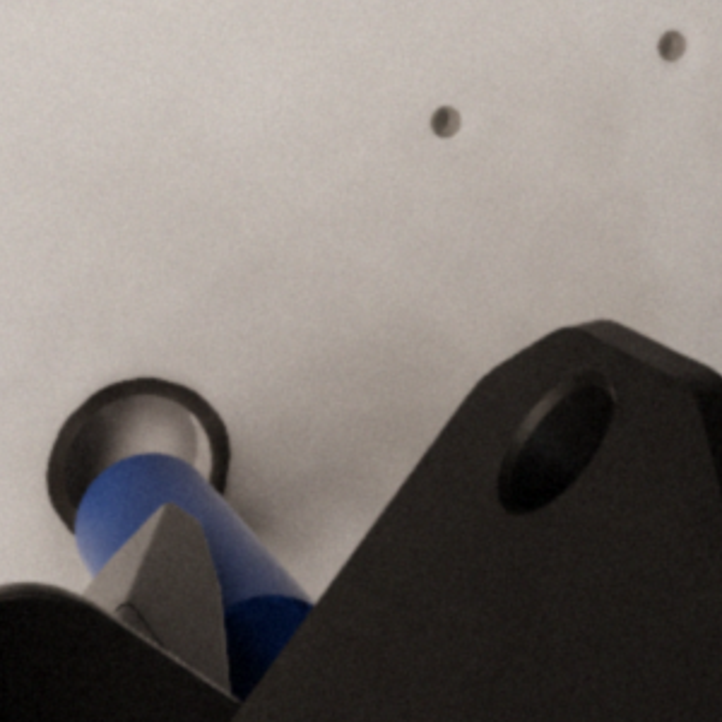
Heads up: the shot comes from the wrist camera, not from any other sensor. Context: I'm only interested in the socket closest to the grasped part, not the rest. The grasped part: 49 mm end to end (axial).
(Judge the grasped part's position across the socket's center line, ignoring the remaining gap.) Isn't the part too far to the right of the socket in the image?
No

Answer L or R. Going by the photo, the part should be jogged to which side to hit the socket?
R

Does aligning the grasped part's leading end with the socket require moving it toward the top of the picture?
Yes

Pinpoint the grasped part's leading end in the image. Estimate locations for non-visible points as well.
[146, 523]

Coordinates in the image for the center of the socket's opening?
[139, 469]

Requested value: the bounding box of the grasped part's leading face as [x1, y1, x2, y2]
[74, 451, 216, 594]

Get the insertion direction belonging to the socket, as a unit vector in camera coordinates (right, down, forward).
[-0.31, -0.09, 0.95]

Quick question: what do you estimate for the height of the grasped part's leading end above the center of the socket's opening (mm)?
6.7 mm

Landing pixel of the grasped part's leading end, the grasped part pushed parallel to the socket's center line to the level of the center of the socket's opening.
[133, 505]

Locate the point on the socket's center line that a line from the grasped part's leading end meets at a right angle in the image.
[152, 485]

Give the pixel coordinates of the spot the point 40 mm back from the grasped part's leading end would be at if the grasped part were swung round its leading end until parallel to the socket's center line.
[239, 650]
